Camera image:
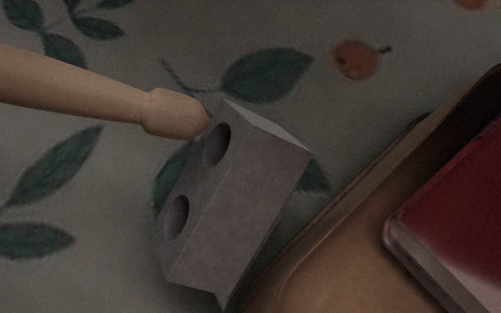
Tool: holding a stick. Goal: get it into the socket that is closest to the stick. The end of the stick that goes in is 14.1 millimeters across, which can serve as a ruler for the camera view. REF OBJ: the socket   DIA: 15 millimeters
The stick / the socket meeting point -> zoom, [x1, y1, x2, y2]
[80, 20, 330, 270]
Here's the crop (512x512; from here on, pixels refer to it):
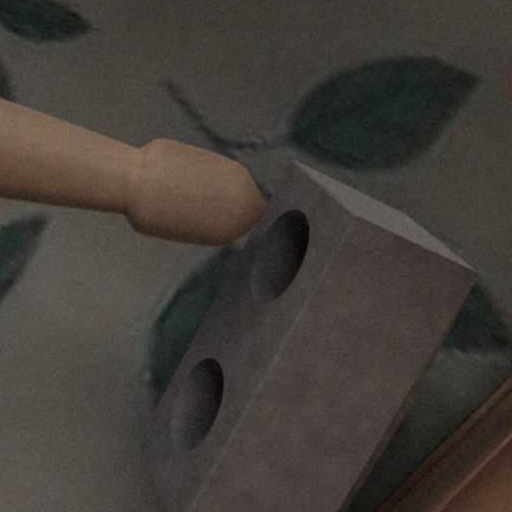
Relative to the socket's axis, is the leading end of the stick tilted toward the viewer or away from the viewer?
Toward
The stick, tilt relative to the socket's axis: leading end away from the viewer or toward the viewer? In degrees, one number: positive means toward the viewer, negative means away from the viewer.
+13.4
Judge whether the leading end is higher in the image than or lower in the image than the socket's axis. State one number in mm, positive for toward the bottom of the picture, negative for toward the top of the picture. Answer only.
-4.7
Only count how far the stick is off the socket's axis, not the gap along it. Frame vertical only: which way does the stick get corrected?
Toward the bottom
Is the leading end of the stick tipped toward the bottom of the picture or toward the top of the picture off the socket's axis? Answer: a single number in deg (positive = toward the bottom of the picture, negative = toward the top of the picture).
-9.6
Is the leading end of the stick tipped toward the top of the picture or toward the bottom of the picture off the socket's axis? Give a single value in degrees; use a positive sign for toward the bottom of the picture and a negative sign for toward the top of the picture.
-9.6
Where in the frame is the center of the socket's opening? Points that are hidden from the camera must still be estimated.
(279,255)
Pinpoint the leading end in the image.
(261,212)
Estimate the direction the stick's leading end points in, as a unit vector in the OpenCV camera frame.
[0.93, 0.22, 0.30]
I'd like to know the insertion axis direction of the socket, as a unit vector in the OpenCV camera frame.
[0.79, 0.34, 0.52]
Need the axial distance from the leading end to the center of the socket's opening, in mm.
5.6
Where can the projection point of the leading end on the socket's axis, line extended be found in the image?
(247,242)
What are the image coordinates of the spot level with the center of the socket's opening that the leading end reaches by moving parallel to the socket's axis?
(293,226)
